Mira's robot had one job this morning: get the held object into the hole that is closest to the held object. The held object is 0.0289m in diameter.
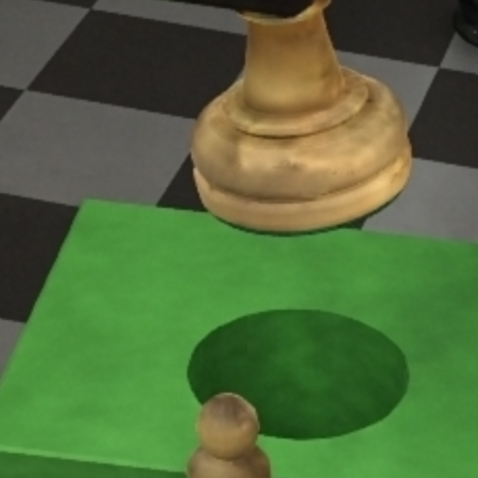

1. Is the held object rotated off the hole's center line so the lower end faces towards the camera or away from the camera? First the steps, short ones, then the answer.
If it were straight, the held object would be seen about 59° from end-on
It's seen about 62° from end-on
Its top leans 62 - 59 = 3° away from the camera, so its lower end points towards the camera
Answer: Towards
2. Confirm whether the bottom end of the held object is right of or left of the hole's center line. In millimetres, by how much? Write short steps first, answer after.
Lower end at [305, 183], hole at [299, 371]
Gap along the axis ≈ 30.7 mm
Pushed straight in, it lands at [300, 369]
Its miss has a component of 0.9 px right
Scale that way ≈ 7.01 px/mm
Offset = 0.9 / 7.01 = 0.1 mm
Answer: Right, 0.1 mm
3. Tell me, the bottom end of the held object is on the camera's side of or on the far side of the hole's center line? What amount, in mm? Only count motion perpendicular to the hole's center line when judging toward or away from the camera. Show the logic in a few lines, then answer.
Lower end at [305, 183], hole at [299, 371]
Gap along the axis ≈ 30.7 mm
Pushed straight in, it lands at [300, 369]
Its miss has a component of 2.1 px away from the camera
Scale that way ≈ 4.11 px/mm
Offset = 2.1 / 4.11 = 0.5 mm
Answer: Far side, 0.5 mm
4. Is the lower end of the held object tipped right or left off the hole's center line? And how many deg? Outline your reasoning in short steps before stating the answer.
Lower end at [305, 183]
20 mm back along its center line: [286, 45]
If it were straight, that would be at [309, 47]
The difference has a component of 22.4 px left
At about 7.86 px/mm, that's 22.4 / 7.86 = 2.8 mm
Its top leans asin(2.8 / 20) = 8° that way, so its lower end points right
Answer: Right, 8°
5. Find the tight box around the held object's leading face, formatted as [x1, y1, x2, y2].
[199, 133, 410, 238]
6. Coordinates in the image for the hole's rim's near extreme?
[297, 440]
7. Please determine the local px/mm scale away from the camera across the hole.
4.1
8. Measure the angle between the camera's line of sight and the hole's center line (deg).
54°
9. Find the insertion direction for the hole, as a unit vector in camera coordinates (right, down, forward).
[-0.07, 0.77, 0.63]
